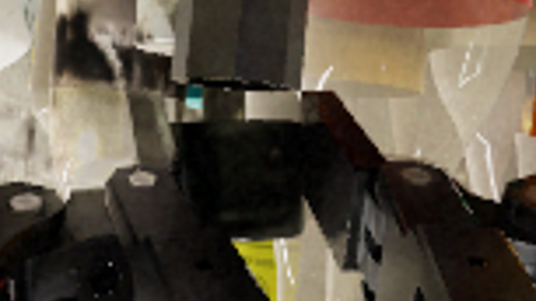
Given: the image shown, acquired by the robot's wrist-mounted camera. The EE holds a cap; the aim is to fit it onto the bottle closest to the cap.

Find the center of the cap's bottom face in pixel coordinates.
[224, 123]
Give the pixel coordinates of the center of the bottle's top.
[234, 85]
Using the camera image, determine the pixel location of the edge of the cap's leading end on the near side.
[224, 119]
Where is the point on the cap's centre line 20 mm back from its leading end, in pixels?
[227, 215]
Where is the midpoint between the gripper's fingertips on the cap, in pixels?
[226, 133]
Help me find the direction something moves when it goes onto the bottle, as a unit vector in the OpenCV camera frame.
[0.10, -0.99, 0.08]
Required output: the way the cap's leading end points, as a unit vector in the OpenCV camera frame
[-0.02, -0.99, 0.11]
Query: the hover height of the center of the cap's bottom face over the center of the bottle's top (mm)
8.7 mm
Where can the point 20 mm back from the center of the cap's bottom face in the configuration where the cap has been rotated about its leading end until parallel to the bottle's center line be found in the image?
[216, 215]
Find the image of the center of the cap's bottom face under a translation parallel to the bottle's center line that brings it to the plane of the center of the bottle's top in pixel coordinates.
[227, 84]
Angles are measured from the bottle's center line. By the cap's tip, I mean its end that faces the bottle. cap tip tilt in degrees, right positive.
-7
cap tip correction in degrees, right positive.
7
